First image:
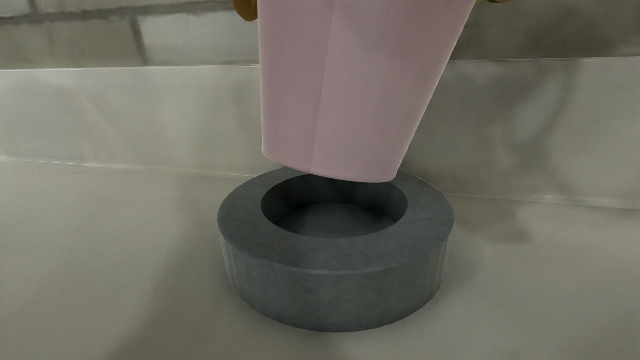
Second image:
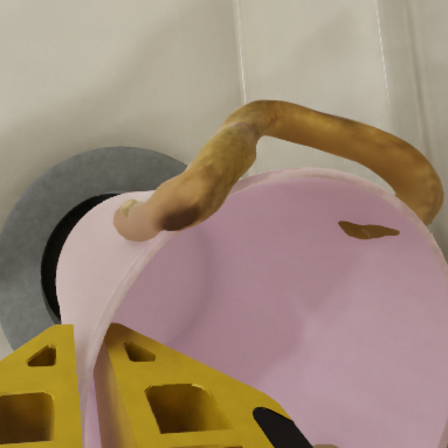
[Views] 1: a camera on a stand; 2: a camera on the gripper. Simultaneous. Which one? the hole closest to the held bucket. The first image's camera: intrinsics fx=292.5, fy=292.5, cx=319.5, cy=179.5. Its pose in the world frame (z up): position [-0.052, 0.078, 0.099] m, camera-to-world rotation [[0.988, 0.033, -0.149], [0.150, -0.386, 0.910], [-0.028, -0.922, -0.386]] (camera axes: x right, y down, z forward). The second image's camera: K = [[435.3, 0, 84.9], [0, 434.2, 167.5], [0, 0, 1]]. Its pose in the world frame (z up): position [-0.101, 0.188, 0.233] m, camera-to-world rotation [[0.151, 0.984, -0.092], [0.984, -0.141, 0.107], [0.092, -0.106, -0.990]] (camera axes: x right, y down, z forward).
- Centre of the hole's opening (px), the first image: [333, 197]
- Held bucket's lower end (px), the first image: [328, 161]
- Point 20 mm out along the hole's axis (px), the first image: [332, 162]
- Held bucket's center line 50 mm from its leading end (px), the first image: [348, 60]
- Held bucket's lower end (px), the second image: [136, 273]
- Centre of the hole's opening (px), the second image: [124, 274]
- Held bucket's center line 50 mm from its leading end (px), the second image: [199, 321]
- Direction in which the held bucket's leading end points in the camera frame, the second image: [-0.27, -0.06, 0.96]
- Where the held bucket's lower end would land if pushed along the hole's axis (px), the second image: [127, 268]
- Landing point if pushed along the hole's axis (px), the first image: [329, 195]
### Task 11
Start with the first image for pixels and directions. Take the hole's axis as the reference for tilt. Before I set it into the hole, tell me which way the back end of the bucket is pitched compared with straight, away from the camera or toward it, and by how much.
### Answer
Away from the camera by 8°
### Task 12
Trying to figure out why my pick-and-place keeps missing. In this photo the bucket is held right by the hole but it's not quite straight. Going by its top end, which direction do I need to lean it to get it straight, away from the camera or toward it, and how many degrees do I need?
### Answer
Toward the camera, 8°
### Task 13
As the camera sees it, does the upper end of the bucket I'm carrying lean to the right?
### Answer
Yes
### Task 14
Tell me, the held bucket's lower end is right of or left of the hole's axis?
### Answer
Left
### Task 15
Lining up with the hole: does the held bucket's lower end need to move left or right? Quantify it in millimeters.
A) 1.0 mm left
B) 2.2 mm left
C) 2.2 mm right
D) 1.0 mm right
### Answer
C
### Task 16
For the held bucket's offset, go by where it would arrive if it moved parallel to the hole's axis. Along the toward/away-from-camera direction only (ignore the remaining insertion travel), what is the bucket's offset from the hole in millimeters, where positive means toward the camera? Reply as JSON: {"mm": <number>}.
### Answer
{"mm": -2.4}
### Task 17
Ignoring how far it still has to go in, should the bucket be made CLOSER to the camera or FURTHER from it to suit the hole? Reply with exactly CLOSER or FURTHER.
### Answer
CLOSER
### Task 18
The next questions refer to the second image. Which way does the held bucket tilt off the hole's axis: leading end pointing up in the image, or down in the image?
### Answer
Up
